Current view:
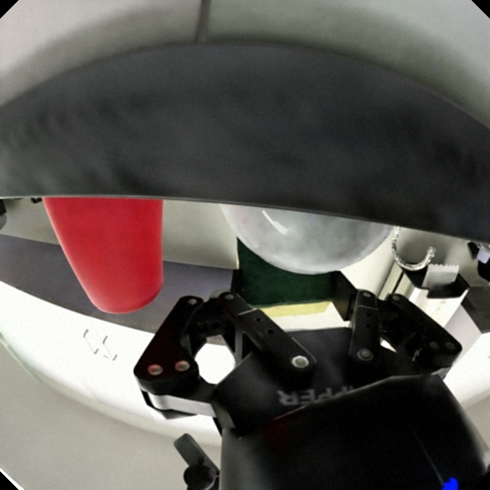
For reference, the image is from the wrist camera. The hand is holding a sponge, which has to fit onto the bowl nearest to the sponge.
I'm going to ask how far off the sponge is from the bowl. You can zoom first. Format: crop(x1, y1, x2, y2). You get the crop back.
crop(180, 160, 380, 360)
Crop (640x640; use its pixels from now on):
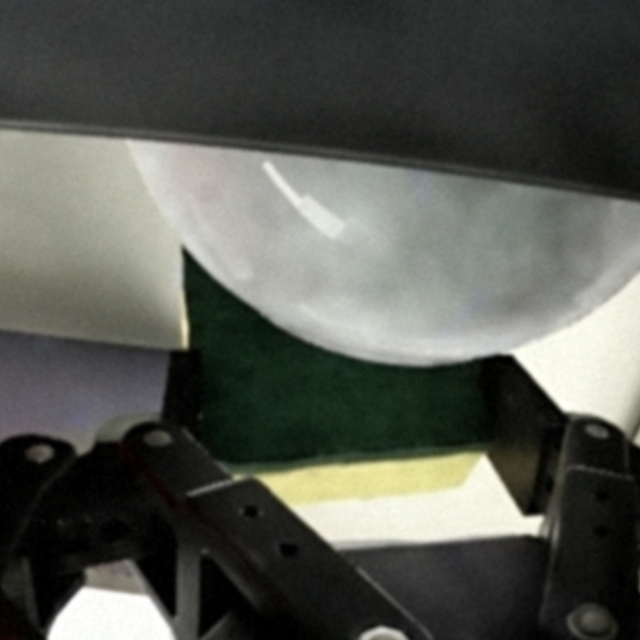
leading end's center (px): (333, 312)
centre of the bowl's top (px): (377, 276)
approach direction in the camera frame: [0.07, -0.87, -0.49]
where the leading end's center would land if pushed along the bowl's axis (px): (346, 243)

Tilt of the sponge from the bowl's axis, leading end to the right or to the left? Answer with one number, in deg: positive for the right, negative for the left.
2.8

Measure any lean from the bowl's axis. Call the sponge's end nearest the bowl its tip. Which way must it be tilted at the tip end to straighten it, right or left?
left

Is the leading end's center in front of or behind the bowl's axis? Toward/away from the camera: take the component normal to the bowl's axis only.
behind

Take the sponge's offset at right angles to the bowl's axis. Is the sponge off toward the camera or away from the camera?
away from the camera

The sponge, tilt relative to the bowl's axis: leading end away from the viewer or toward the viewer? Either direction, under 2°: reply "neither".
toward

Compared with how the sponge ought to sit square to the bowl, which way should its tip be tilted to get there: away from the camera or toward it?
Away from the camera

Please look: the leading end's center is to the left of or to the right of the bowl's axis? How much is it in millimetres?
left, 8 mm

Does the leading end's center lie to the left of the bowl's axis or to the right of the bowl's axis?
left
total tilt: 16.3°
